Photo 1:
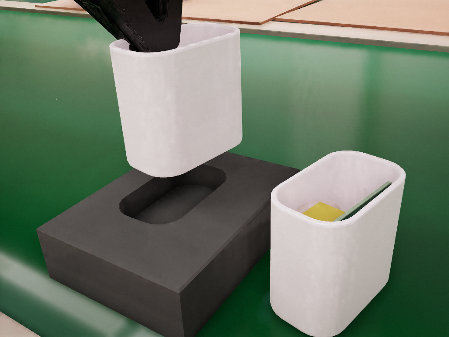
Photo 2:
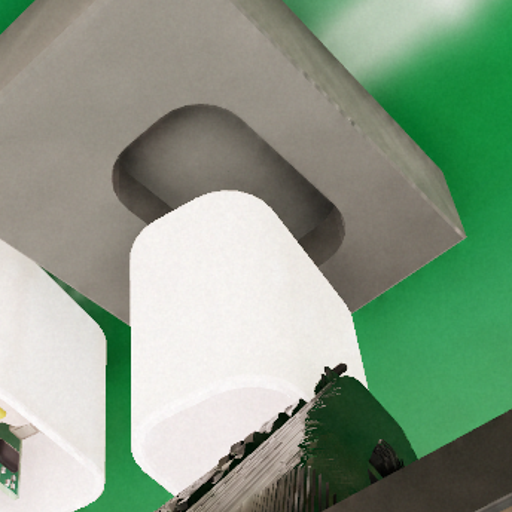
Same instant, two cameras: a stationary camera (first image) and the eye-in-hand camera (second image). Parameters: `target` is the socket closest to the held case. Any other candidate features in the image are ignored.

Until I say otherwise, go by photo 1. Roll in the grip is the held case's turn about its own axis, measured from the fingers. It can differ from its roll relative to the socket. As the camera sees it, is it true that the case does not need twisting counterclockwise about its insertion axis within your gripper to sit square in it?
No

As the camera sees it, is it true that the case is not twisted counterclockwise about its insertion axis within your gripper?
Yes

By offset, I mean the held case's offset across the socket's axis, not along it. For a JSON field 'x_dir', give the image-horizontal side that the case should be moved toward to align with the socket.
left

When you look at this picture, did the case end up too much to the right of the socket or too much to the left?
right

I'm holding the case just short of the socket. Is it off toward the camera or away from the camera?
It's off away from the camera.

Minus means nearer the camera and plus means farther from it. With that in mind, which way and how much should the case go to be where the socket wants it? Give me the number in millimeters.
-1.9 mm

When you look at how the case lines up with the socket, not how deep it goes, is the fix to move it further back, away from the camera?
No

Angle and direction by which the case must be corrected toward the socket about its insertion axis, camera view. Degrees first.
10° counterclockwise

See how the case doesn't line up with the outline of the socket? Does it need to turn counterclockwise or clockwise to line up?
counterclockwise

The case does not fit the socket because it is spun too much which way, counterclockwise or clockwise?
clockwise
